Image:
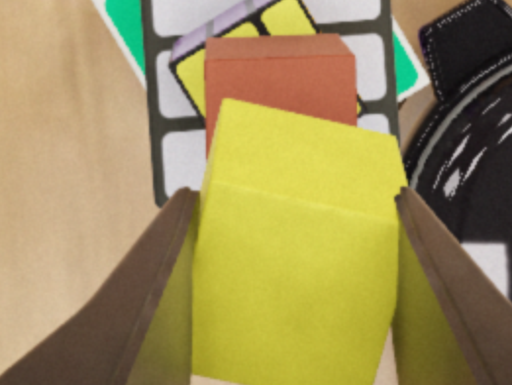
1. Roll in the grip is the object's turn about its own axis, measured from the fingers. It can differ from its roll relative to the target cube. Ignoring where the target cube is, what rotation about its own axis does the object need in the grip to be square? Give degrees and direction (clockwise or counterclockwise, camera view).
13° counterclockwise

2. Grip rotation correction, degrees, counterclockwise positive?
+13°

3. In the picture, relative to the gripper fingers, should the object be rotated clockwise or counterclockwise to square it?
It should be rotated counterclockwise.

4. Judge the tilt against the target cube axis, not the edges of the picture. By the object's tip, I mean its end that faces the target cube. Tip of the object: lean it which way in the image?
Left

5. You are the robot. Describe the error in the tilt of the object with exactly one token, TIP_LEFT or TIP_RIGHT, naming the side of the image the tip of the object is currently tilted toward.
TIP_RIGHT

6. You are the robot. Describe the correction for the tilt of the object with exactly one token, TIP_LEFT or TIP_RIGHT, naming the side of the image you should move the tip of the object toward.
TIP_LEFT

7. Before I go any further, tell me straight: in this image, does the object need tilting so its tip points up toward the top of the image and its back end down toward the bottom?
No

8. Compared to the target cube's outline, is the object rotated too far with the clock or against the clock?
with

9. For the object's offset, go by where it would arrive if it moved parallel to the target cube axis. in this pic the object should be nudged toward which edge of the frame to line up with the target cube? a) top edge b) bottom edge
a
